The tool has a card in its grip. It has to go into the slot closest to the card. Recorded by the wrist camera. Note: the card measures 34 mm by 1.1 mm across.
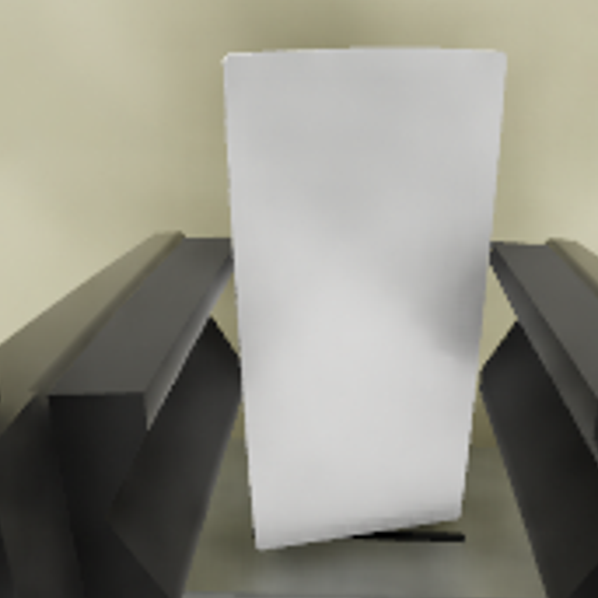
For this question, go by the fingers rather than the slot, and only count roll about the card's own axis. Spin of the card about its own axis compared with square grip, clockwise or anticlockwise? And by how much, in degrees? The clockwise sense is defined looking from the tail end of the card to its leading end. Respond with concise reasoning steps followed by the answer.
Across its leading end, its midline runs from (256, 548) to (458, 516)
Square in the fingers, that would run from (255, 530) to (464, 533)
So it's rolled about 14° anticlockwise
So: 14° anticlockwise
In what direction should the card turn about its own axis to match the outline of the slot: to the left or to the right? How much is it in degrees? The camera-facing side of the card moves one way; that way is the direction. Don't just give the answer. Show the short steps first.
Across its leading end, its midline runs from (256, 548) to (458, 516)
Matched to the slot, that would run from (255, 531) to (464, 532)
So it's rolled about 14° to the right
So: 14° left
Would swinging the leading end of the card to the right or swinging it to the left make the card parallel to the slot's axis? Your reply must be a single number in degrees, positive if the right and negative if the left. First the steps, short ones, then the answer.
Leading end at (360, 532)
50 mm back along its center line: (366, 236)
If it were straight, that would be at (376, 231)
The difference has a component of 10.0 px to the left
At about 7.8 px/mm, that's 10.0 / 7.8 = 1.3 mm
Its tail end leans asin(1.3 / 50) = 1° that way, so its leading end points to the right
So: -1
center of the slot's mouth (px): (359, 535)
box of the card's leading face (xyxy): [255, 514, 459, 550]
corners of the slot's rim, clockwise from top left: (252, 527), (464, 533), (465, 542), (251, 536)
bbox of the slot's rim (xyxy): [251, 527, 465, 542]
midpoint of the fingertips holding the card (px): (364, 314)
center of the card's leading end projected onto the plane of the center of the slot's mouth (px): (359, 541)
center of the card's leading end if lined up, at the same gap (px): (359, 526)
